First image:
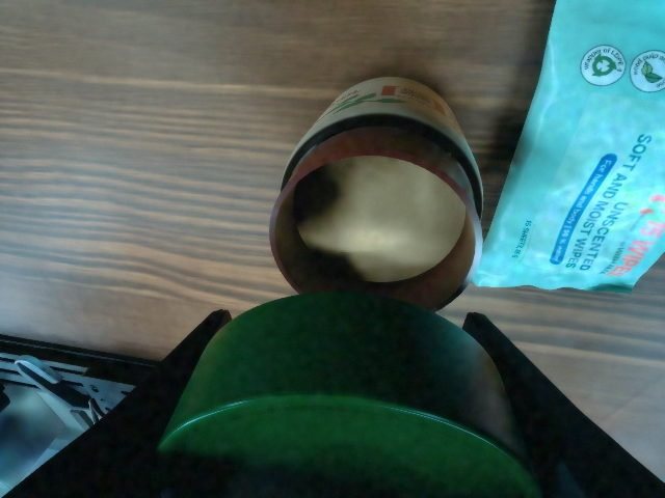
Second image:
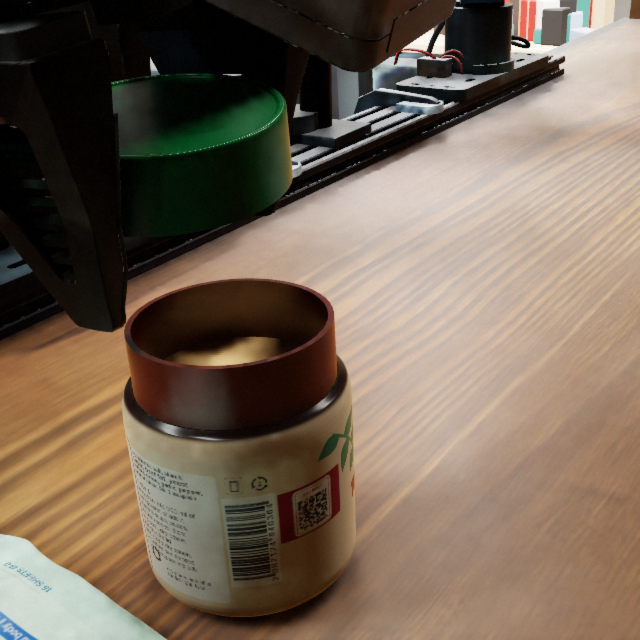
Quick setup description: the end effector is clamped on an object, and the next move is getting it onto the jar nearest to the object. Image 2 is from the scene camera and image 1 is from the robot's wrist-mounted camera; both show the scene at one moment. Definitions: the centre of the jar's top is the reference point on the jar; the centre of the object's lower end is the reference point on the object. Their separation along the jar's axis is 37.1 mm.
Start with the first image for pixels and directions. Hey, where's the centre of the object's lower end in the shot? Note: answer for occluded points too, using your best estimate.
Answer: (345, 408)
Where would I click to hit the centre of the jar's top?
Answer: (369, 251)
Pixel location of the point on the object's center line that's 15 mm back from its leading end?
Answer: (340, 481)
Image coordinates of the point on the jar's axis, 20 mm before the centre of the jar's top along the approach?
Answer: (361, 300)
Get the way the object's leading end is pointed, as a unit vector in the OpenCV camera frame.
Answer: [0.09, -0.52, 0.85]
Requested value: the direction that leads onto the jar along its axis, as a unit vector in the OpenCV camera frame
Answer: [0.18, -0.57, 0.80]
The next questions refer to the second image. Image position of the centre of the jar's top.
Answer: (229, 318)
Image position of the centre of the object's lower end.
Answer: (171, 182)
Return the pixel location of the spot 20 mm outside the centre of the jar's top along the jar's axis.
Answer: (223, 252)
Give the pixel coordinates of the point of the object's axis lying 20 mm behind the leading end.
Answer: (161, 112)
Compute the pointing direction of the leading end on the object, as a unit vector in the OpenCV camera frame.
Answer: [0.05, 0.85, 0.53]
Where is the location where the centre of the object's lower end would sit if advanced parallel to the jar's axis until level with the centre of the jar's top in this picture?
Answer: (186, 304)
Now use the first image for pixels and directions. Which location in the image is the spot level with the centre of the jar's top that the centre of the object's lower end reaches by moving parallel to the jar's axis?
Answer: (363, 296)
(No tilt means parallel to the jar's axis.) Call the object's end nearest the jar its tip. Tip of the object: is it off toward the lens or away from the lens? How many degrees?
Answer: Away from the lens, 4.2°
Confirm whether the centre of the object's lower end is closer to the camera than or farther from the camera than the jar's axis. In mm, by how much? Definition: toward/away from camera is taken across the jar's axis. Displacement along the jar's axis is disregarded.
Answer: farther, 17.5 mm
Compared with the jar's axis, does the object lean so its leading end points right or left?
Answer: left
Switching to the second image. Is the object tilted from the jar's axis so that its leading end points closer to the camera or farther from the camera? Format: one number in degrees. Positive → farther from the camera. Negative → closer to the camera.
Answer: +6.6
